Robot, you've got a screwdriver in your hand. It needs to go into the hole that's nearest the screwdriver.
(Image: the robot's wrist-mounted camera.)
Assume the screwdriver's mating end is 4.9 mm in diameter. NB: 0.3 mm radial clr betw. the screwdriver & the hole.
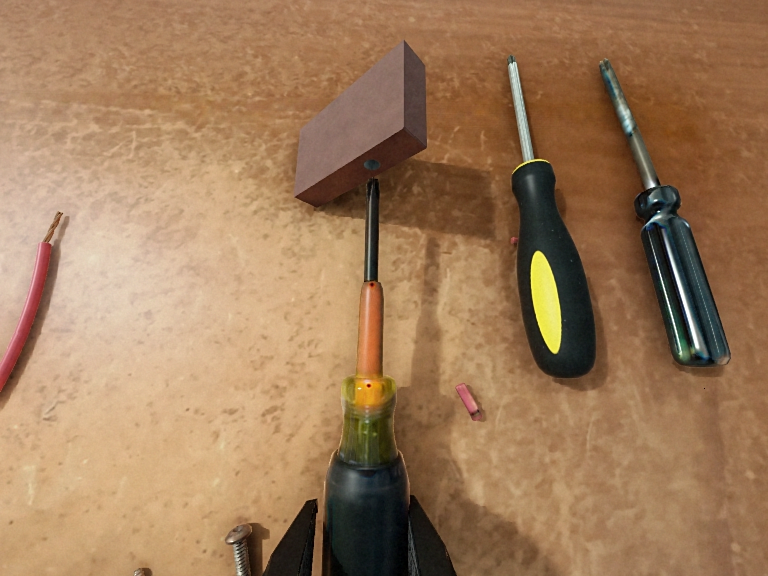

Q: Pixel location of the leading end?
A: [373, 178]
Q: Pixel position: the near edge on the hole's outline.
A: [372, 159]
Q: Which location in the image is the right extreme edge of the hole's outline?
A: [379, 165]
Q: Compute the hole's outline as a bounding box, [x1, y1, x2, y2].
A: [364, 159, 379, 169]
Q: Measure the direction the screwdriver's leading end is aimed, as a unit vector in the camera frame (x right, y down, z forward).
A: [0.02, -0.99, 0.15]
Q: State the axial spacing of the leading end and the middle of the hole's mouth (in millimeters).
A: 4.0 mm
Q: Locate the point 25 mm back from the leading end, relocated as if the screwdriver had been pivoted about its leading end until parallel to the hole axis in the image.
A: [371, 244]
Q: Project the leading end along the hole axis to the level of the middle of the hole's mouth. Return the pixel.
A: [373, 168]
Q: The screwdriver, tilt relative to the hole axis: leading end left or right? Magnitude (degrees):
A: left, 0.1 deg
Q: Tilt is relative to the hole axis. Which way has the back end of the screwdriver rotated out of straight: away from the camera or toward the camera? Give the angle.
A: Away from the camera, 5.7°
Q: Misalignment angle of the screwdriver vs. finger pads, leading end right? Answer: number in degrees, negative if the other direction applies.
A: 0.9
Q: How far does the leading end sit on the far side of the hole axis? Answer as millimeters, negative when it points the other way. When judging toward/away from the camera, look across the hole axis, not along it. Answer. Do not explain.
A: 2.2
